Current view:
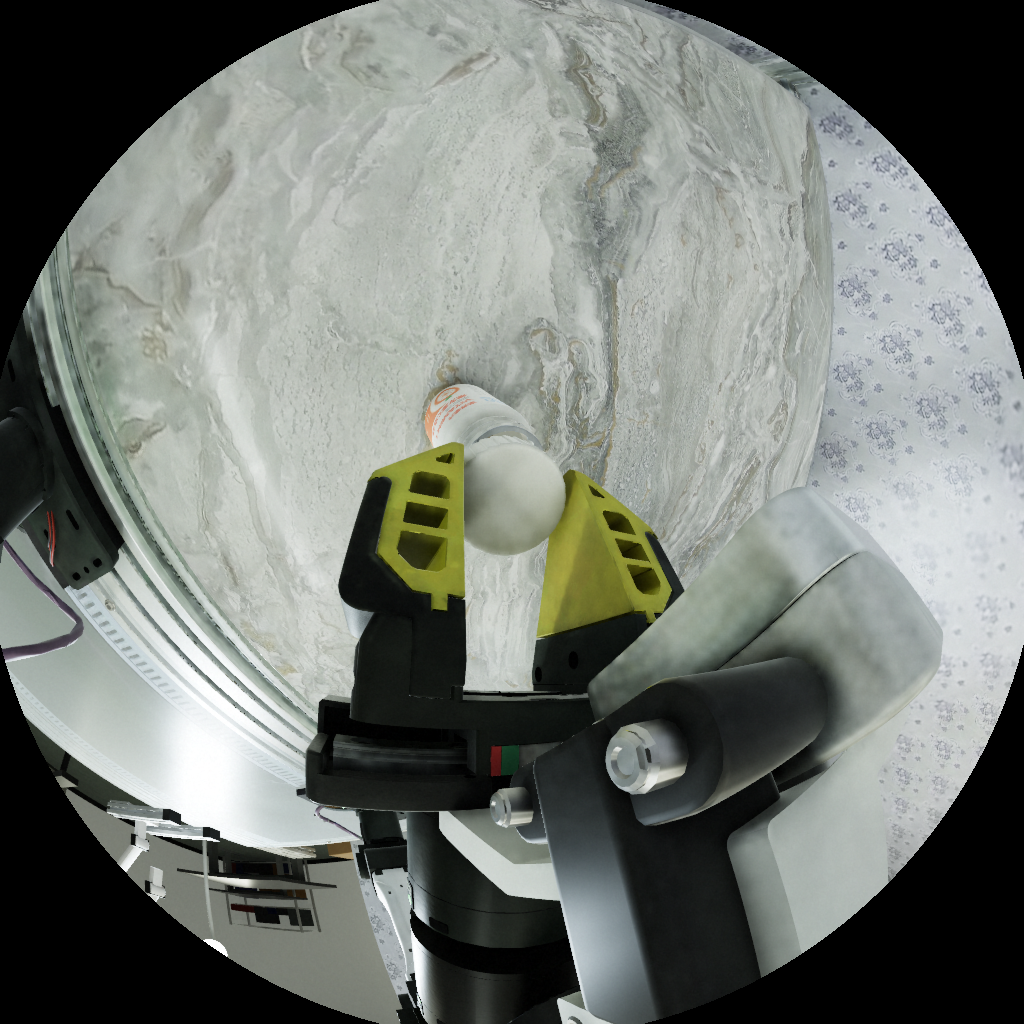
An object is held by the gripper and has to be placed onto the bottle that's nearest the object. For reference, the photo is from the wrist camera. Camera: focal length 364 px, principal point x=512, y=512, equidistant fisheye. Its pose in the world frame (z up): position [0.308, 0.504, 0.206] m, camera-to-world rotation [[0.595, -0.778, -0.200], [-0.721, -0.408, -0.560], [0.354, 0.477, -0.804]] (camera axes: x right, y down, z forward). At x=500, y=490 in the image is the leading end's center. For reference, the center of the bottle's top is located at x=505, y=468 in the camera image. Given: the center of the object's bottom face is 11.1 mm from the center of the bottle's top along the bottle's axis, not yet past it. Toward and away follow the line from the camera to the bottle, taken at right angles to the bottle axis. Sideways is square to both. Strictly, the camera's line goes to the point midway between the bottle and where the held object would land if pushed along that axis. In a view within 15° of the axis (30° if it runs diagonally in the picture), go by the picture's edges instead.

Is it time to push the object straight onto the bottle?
Not yet. Tilt the object's rear end 11° farther from the camera, pivoting on its leading end. Shift the object 7 mm right. Then push it straight on.
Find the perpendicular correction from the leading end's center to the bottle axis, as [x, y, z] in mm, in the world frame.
[6.3, -2.3, 0.0]
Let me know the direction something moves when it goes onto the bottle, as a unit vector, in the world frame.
[0.00, 0.00, -1.00]
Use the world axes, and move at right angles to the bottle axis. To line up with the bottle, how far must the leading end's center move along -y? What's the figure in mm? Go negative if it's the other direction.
2
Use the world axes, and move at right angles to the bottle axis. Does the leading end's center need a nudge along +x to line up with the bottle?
Yes
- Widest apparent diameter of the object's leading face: 109 px
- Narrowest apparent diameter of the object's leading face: 102 px
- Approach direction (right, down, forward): [-0.35, -0.48, 0.80]
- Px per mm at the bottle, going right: 2.5
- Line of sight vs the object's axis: 21°
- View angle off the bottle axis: 30°
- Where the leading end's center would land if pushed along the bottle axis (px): x=491, y=478
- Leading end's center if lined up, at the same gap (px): x=514, y=479
